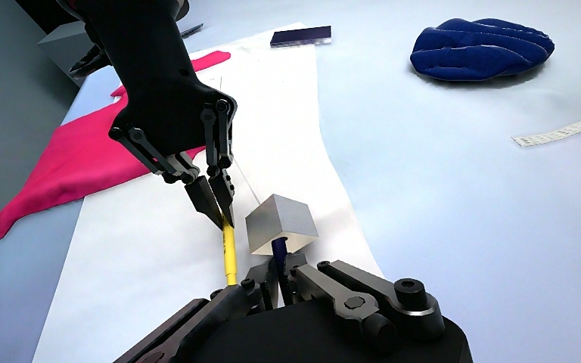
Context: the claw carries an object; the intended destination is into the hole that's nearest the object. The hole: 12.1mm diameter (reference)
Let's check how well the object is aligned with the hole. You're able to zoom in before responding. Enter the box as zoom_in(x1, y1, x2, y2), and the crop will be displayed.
zoom_in(220, 200, 320, 300)
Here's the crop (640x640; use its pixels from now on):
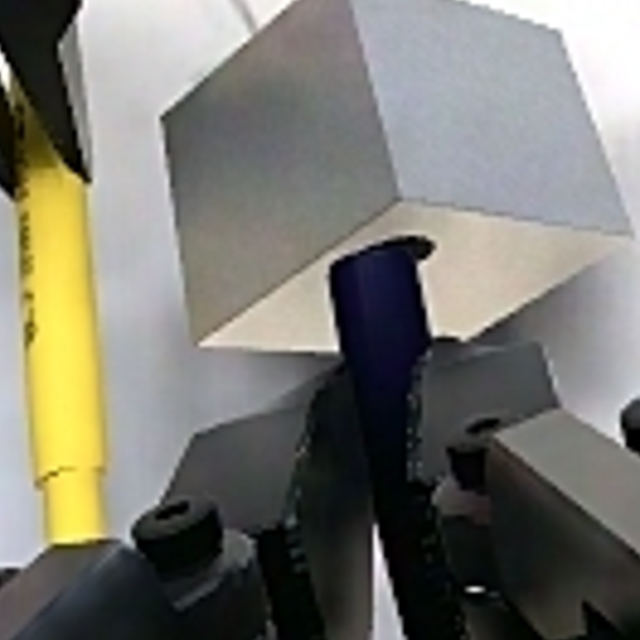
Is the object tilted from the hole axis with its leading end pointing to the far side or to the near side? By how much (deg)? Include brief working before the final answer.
If it were straight, the object would be seen about 69° from end-on
It's seen about 76° from end-on
Its tail end leans 76 - 69 = 7° to the far side, so its leading end points to the near side
=> Near side, 7°
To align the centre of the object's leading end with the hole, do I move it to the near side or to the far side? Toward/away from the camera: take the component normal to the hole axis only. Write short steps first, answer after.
Leading end at (369, 259), hole at (391, 257)
Gap along the axis ≈ 4.0 mm
Pushed straight in, it lands at (362, 229)
Its miss has a component of 34.1 px to the near side
Scale that way ≈ 2.99 px/mm
Offset = 34.1 / 2.99 = 11.4 mm
=> Far side
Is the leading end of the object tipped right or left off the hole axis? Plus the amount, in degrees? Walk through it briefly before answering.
Leading end at (369, 259)
30 mm back along its center line: (418, 523)
If it were straight, that would be at (429, 515)
The difference has a component of 12.7 px left
At about 9.16 px/mm, that's 12.7 / 9.16 = 1.4 mm
Its tail end leans asin(1.4 / 30) = 3° that way, so its leading end points right
=> Right, 3°
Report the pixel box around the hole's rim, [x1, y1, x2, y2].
[346, 236, 435, 277]
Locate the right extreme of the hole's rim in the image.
(435, 245)
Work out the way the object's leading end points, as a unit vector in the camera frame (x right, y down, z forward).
[-0.21, -0.85, 0.49]
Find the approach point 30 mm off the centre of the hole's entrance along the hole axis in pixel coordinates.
(448, 493)
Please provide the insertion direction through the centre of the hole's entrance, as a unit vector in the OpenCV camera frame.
[-0.25, -0.76, 0.59]
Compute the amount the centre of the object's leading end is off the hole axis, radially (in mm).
11.7 mm
